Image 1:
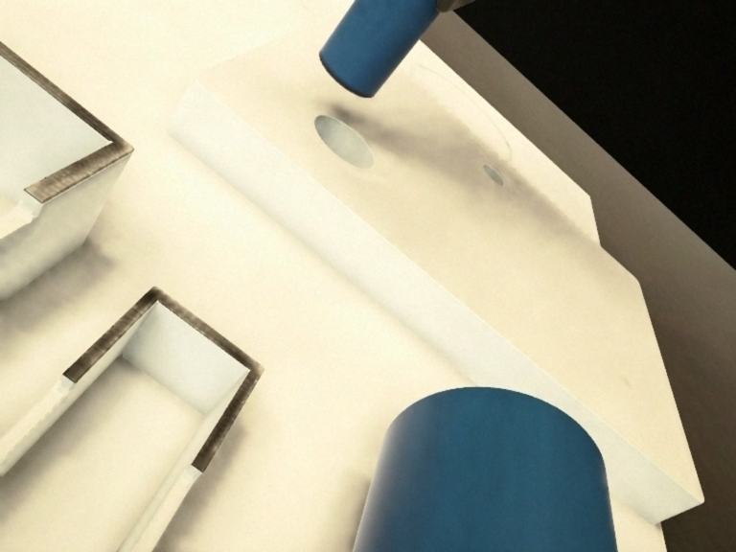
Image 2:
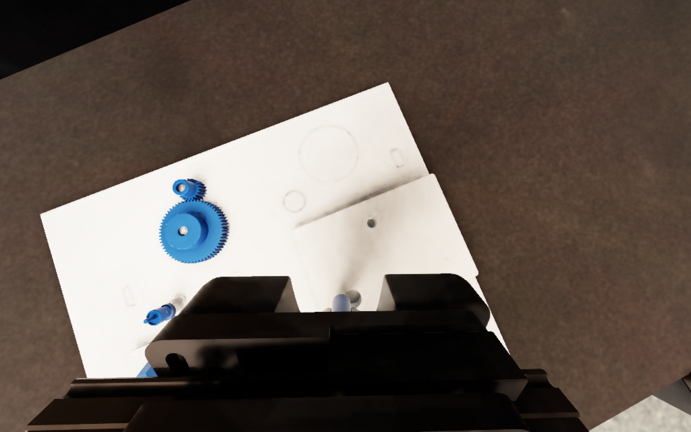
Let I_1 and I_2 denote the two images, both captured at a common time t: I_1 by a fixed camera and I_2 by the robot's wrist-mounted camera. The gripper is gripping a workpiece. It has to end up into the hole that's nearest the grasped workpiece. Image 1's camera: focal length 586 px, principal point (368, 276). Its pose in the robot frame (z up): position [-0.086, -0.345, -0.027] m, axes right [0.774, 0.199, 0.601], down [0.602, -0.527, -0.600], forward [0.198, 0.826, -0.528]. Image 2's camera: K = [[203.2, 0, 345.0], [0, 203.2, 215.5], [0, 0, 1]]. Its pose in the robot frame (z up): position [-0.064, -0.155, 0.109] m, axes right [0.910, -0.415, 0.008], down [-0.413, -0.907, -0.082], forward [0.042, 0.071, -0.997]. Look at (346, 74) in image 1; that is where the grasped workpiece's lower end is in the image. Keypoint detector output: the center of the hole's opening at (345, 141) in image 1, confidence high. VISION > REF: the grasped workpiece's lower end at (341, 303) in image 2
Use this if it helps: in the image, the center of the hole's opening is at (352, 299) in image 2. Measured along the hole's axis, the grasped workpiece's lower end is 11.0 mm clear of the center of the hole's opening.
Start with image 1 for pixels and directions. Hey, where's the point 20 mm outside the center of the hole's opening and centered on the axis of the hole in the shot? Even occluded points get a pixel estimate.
(398, 75)
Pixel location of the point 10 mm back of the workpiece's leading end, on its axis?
(372, 39)
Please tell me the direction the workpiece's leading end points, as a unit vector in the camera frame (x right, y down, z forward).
[-0.60, 0.59, 0.54]
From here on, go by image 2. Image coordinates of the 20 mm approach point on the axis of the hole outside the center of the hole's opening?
(353, 306)
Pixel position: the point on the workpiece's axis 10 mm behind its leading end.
(341, 307)
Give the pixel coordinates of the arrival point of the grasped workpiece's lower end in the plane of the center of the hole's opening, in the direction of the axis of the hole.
(341, 299)
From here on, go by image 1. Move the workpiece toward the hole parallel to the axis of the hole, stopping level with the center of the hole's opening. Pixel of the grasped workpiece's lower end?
(319, 110)
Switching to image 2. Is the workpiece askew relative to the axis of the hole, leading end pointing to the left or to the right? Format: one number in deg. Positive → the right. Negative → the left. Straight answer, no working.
-0.4
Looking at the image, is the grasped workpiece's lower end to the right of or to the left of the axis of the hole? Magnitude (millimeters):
Left, 10.0 mm
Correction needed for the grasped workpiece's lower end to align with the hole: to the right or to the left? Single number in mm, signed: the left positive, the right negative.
-10.0
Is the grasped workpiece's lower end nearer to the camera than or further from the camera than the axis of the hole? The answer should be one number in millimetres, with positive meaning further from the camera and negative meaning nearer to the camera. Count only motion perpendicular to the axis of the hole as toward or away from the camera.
-0.5
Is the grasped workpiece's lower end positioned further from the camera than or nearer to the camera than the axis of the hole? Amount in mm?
Nearer, 0.5 mm
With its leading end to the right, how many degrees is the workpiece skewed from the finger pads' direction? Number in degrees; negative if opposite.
0.0
